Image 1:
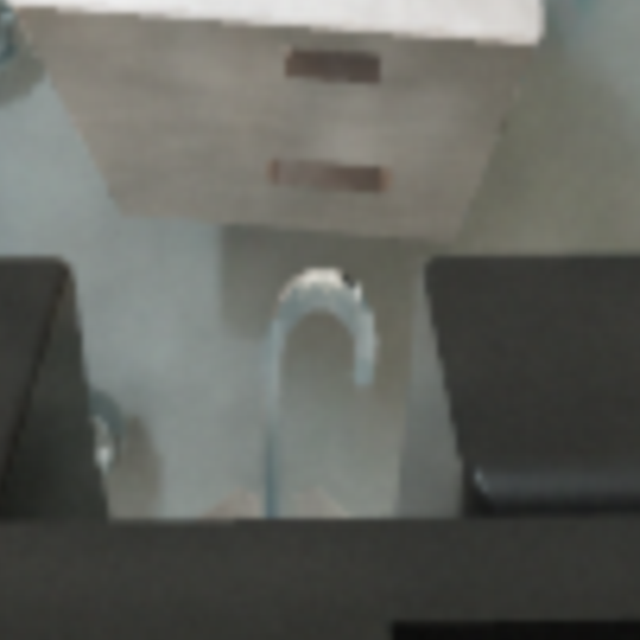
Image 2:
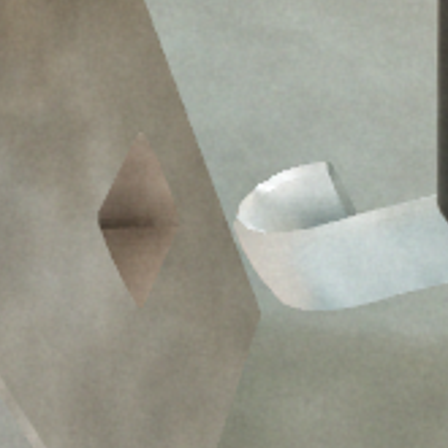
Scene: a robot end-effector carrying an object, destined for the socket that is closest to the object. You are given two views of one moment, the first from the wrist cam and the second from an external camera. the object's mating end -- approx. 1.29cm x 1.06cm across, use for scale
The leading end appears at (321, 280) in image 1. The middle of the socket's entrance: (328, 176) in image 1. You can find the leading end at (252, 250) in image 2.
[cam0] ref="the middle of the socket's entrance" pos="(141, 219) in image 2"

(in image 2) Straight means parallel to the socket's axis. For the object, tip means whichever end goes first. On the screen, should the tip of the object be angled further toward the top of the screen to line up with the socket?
Yes
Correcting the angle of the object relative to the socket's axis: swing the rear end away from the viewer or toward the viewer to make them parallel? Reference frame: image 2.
away
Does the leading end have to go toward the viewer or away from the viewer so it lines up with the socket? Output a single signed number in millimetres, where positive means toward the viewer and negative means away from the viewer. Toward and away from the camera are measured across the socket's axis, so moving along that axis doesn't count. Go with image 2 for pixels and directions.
3.0
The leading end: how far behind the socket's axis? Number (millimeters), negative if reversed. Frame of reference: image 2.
3.0
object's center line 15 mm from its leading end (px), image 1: (322, 423)
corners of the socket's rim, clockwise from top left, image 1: (263, 157), (395, 168), (389, 194), (266, 184)
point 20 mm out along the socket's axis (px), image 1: (315, 366)
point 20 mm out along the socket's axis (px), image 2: (331, 213)
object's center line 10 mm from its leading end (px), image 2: (343, 230)
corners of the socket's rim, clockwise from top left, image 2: (143, 124), (181, 219), (139, 315), (93, 220)
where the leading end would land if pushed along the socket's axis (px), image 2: (156, 253)
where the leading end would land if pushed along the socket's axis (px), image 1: (327, 185)
